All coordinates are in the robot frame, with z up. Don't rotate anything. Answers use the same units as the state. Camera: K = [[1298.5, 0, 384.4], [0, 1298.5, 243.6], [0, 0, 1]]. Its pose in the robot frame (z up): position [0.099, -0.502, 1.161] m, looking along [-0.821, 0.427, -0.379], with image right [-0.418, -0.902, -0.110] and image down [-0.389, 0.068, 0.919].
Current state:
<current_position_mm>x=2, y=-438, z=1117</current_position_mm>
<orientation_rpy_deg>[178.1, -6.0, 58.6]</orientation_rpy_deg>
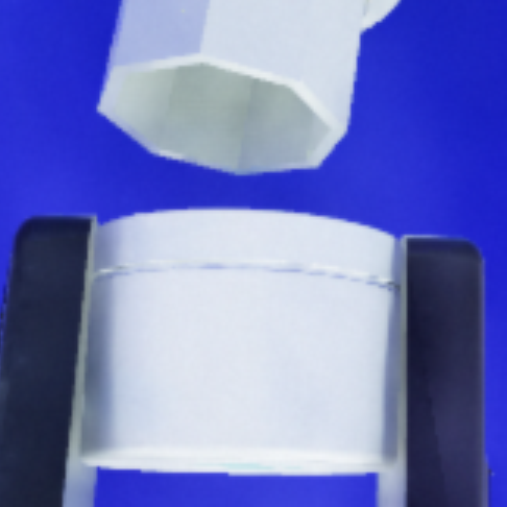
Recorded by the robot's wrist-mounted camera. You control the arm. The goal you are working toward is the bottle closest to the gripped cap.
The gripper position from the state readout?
x=2, y=-438, z=1117

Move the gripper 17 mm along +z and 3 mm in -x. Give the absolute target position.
x=-1, y=-438, z=1134
